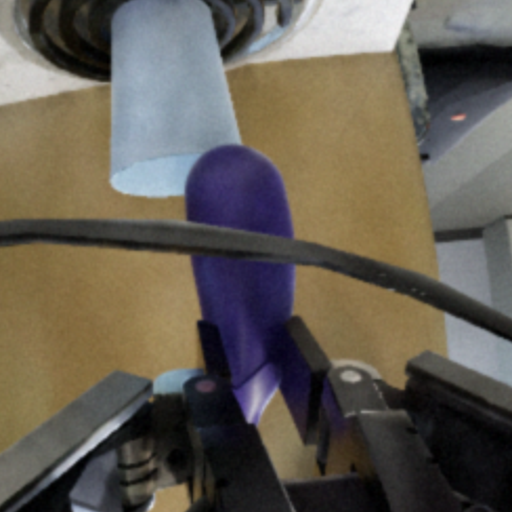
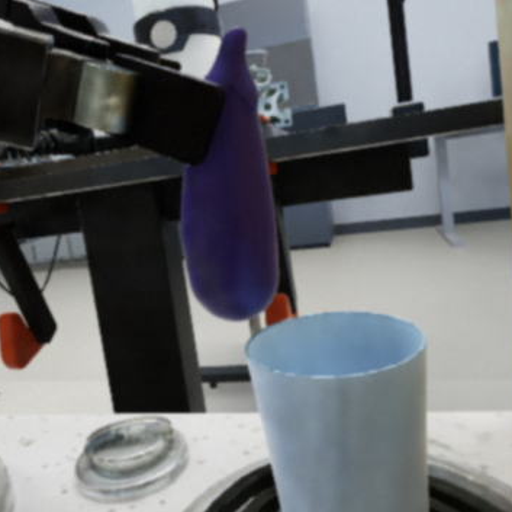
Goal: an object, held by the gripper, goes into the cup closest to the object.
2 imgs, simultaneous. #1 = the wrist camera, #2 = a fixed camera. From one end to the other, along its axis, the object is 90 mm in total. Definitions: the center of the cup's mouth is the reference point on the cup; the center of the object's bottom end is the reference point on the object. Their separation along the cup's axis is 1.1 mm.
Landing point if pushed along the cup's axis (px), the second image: [239, 322]
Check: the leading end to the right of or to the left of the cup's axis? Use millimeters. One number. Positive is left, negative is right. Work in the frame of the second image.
26
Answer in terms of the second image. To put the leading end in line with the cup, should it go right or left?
Right
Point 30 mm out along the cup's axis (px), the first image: [187, 261]
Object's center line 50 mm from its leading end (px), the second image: [229, 165]
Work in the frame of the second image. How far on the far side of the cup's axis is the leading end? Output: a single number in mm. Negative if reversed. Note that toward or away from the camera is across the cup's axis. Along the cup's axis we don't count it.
23
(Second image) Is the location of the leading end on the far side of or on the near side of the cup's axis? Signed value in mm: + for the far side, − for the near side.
23
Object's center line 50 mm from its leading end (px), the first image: [247, 312]
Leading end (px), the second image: [238, 319]
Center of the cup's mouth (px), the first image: [179, 177]
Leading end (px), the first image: [227, 145]
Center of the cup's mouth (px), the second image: [331, 339]
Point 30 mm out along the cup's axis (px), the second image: [318, 232]
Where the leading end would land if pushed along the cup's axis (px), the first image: [227, 142]
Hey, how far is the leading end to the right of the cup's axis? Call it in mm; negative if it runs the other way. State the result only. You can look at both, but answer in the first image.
17
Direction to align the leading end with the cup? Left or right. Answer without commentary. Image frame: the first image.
Left
